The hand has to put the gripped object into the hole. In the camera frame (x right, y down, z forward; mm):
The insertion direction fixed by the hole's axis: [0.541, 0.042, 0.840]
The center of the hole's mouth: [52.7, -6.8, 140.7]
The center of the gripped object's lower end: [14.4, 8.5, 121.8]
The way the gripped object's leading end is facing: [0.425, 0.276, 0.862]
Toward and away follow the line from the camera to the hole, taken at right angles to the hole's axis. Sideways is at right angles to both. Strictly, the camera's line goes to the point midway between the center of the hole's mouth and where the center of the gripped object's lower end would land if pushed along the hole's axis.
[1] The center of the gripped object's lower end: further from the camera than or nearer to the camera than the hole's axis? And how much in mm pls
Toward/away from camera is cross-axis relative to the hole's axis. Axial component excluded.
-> Further, 20.0 mm
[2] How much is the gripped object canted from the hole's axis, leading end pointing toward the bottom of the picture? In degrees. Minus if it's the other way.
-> 14
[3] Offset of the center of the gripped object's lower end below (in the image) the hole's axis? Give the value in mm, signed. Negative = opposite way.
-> 19.0
